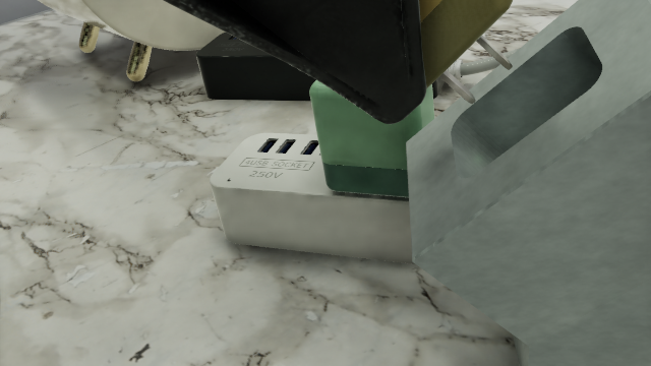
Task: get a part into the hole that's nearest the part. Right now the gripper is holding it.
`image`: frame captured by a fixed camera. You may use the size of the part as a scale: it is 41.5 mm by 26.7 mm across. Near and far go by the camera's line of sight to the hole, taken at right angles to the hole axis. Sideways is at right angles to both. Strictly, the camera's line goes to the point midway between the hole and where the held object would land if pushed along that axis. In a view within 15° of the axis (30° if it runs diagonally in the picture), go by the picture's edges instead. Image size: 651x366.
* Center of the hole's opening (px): (518, 102)
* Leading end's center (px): (491, 83)
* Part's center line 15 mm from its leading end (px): (451, 47)
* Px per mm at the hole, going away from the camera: 1.9
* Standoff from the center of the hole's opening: 8.3 mm
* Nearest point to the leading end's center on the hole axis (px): (497, 83)
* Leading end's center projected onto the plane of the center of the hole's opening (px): (511, 102)
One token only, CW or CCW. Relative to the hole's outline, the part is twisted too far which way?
CCW
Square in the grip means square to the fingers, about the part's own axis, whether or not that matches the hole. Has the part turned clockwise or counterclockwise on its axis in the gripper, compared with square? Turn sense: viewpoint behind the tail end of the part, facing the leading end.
Counterclockwise
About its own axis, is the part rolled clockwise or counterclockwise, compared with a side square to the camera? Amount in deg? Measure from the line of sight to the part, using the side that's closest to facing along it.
8.5° clockwise
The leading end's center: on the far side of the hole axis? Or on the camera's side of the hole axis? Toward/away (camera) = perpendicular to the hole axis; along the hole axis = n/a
Far side
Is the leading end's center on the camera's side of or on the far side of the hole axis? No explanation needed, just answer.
Far side
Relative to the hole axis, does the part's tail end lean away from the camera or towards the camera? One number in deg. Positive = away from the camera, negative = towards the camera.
1.6
